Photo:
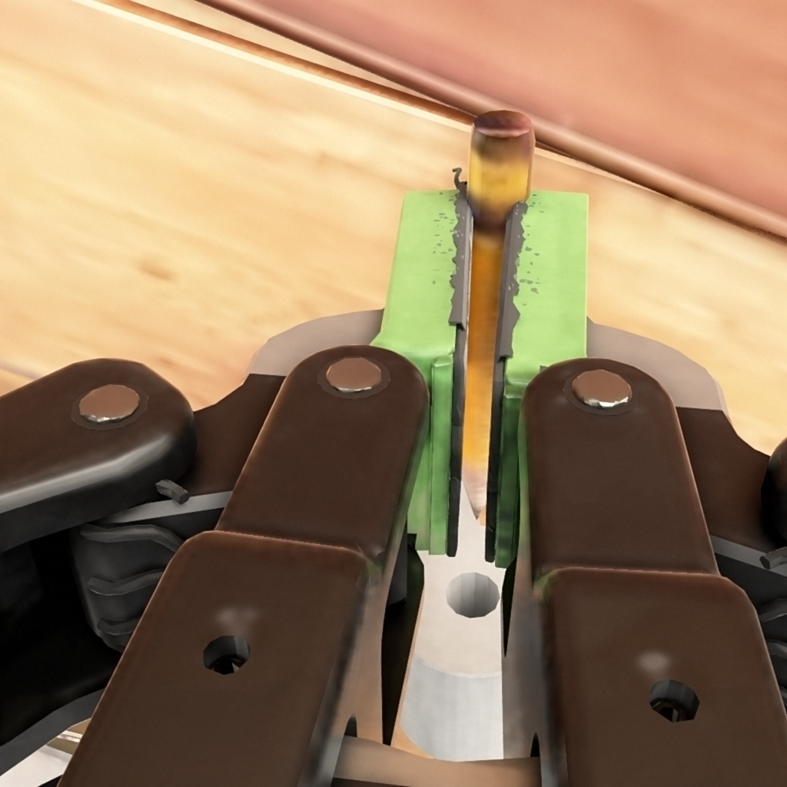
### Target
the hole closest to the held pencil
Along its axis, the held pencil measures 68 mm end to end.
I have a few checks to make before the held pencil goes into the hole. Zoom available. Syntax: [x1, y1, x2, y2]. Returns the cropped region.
[320, 350, 620, 650]
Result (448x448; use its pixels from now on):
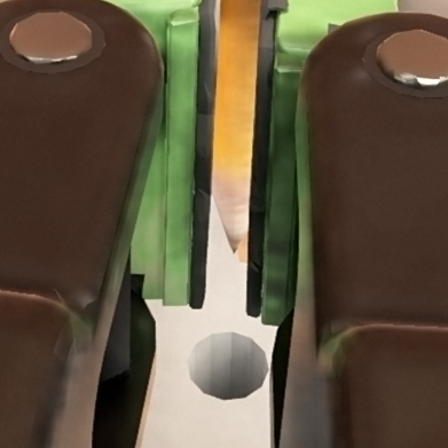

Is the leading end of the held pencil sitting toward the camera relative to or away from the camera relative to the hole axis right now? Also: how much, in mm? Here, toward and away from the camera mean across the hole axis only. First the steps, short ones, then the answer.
Leading end at [233, 254], hole at [227, 365]
Gap along the axis ≈ 9.6 mm
Pushed straight in, it lands at [231, 308]
Its miss has a component of 57.0 px away from the camera
Scale that way ≈ 7.69 px/mm
Offset = 57.0 / 7.69 = 7.4 mm
Answer: 7.4 mm away

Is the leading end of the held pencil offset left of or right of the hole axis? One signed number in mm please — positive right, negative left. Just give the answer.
+0.2

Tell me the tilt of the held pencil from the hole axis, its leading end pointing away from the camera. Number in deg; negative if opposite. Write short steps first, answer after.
If it were straight, the held pencil would be seen about 38° from end-on
It's seen about 39° from end-on
Its back end leans 39 - 38 = 1° away from the camera, so its leading end points toward the camera
Answer: -1

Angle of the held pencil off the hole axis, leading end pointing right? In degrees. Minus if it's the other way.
-1

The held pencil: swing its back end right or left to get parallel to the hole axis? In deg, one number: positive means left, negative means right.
+1

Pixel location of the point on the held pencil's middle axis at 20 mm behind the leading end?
[242, 122]

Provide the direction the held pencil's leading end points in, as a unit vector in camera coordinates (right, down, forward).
[0.02, 0.73, 0.69]

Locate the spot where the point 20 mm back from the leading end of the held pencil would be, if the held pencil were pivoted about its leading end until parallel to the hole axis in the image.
[238, 124]
